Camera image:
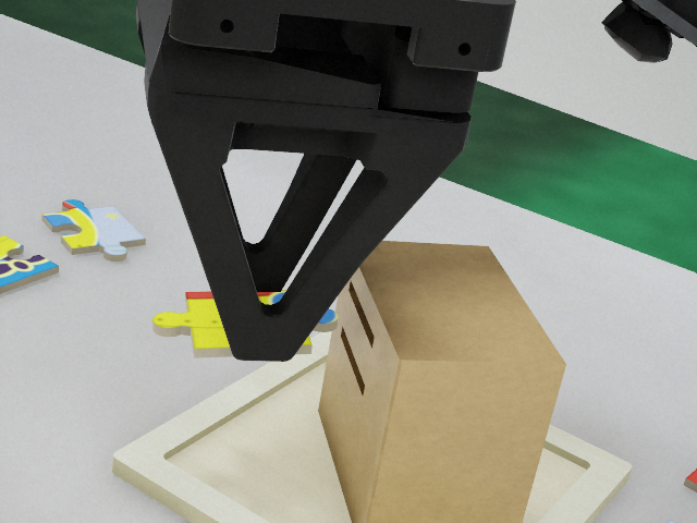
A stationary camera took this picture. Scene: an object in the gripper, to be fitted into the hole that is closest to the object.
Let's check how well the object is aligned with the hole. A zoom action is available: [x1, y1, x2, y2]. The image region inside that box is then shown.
[110, 160, 450, 500]
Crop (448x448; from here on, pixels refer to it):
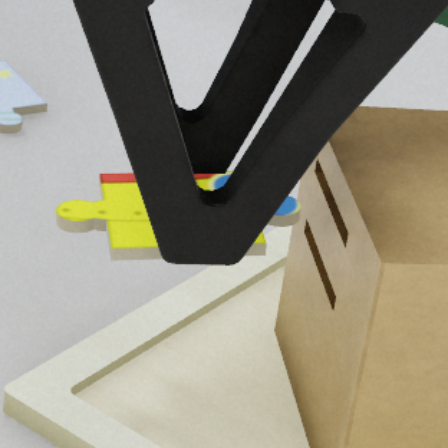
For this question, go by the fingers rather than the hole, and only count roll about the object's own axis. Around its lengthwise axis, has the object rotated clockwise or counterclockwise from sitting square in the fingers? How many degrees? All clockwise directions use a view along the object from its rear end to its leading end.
Counterclockwise, 1°
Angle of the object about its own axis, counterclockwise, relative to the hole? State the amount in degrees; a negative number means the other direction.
1
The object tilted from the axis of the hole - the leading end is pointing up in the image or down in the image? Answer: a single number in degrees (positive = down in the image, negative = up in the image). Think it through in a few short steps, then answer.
Leading end at [300, 209]
30 mm back along its center line: [147, 214]
If it were straight, that would be at [148, 204]
The difference has a component of 9.8 px down in the image
At about 5.21 px/mm, that's 9.8 / 5.21 = 1.9 mm
Its rear end leans asin(1.9 / 30) = 4° that way, so its leading end points up in the image
=> -4
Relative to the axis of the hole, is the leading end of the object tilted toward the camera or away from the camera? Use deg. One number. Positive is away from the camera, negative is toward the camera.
-2
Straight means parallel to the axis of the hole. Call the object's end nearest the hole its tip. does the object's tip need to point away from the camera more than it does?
yes
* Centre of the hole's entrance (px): [330, 201]
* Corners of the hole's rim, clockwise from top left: [317, 157], [348, 233], [345, 248], [314, 171]
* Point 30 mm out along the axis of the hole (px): [179, 195]
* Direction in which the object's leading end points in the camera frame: [0.98, -0.02, 0.21]
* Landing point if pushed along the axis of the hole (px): [328, 210]
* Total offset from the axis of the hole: 2.7 mm
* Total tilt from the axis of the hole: 4°
